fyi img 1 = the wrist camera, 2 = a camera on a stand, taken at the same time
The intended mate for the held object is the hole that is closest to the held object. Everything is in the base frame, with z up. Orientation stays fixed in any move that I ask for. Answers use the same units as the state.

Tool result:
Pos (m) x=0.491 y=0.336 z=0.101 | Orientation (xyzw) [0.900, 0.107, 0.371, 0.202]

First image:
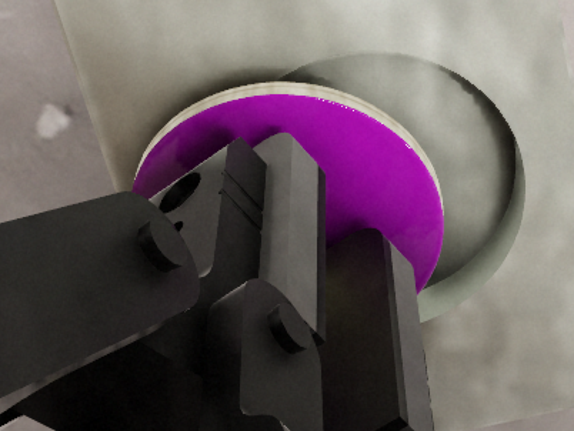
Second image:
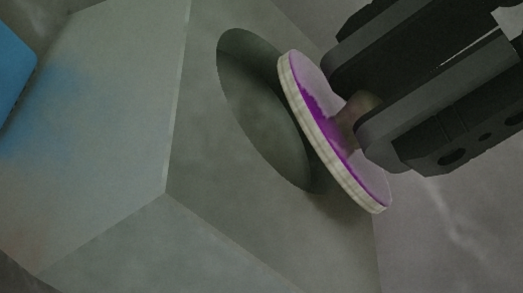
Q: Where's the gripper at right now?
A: x=0.491 y=0.336 z=0.101
